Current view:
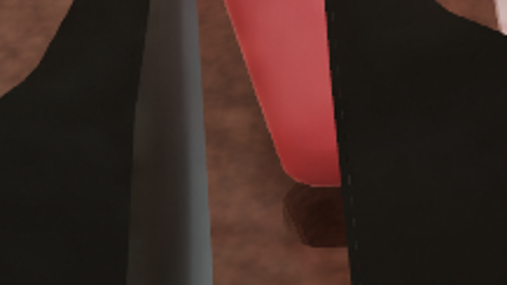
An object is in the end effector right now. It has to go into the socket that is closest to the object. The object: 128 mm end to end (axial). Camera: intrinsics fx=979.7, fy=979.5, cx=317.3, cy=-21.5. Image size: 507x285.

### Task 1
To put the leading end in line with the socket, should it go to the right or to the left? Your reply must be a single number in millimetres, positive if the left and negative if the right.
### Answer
-0.4

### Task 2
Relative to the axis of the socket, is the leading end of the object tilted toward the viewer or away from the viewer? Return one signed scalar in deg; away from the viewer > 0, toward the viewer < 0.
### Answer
0

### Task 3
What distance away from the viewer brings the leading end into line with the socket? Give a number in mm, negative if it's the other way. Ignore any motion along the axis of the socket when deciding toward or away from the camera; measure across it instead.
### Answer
-3.9

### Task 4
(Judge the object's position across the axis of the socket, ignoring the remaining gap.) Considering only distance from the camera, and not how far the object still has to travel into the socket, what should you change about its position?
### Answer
Move it closer to the camera

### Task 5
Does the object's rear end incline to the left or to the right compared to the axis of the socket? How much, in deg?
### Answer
1° right

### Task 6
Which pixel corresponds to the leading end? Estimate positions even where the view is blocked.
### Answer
(340, 178)

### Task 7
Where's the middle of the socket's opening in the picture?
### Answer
(352, 206)

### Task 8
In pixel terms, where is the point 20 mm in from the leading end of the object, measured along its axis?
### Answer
(319, 107)

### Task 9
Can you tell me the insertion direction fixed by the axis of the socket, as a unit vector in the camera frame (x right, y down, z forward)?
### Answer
[0.16, 0.59, 0.79]

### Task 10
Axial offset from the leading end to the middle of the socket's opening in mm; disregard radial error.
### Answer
1.5 mm

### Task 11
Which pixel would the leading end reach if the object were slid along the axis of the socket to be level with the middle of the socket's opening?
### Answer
(342, 183)
